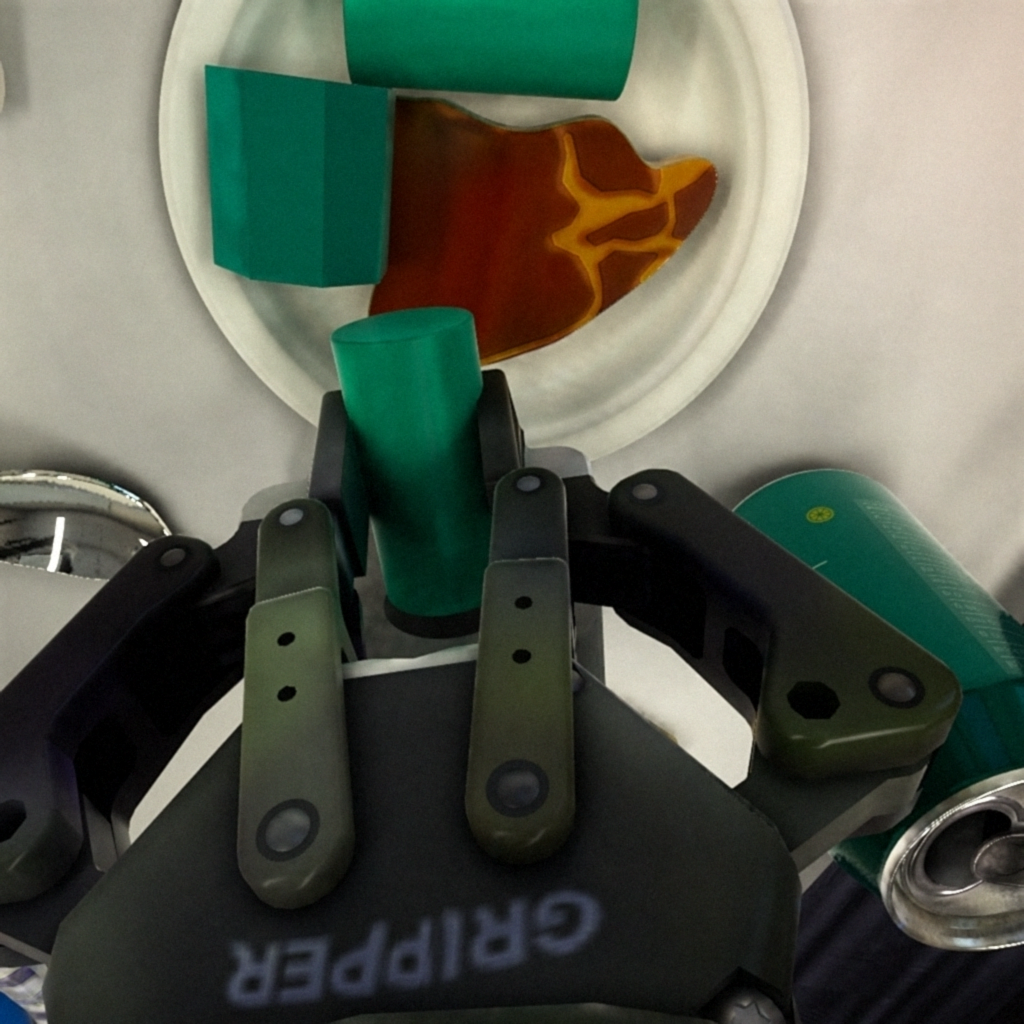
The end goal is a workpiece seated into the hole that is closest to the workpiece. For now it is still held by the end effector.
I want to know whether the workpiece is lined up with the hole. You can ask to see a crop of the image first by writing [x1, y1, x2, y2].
[250, 150, 780, 680]
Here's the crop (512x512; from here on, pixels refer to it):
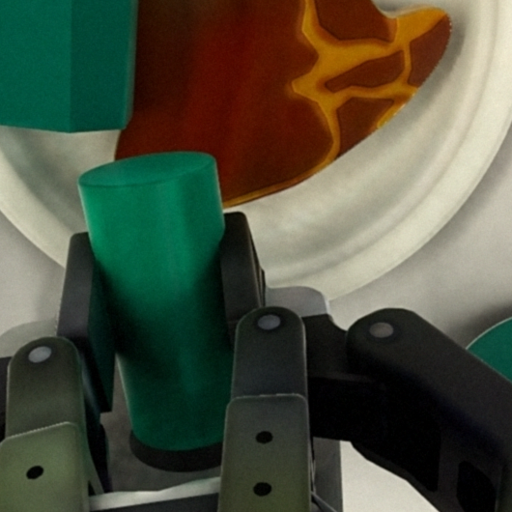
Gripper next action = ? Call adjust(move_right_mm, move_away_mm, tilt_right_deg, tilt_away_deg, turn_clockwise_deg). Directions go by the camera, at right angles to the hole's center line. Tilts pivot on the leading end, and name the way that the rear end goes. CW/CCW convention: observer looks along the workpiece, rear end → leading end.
adjust(0.3, -0.3, 1, -4, 0)
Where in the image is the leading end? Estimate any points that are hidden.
[192, 417]
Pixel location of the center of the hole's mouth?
[195, 430]
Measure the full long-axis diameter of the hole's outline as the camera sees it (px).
133 px
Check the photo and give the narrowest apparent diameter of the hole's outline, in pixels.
76 px
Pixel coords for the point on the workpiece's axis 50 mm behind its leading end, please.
[154, 212]
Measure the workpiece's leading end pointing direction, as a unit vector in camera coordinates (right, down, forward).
[0.12, 0.89, 0.43]
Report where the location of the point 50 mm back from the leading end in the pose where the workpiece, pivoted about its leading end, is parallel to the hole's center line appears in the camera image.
[160, 216]
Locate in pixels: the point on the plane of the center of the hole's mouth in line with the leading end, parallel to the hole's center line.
[194, 429]
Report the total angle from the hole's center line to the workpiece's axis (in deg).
4°
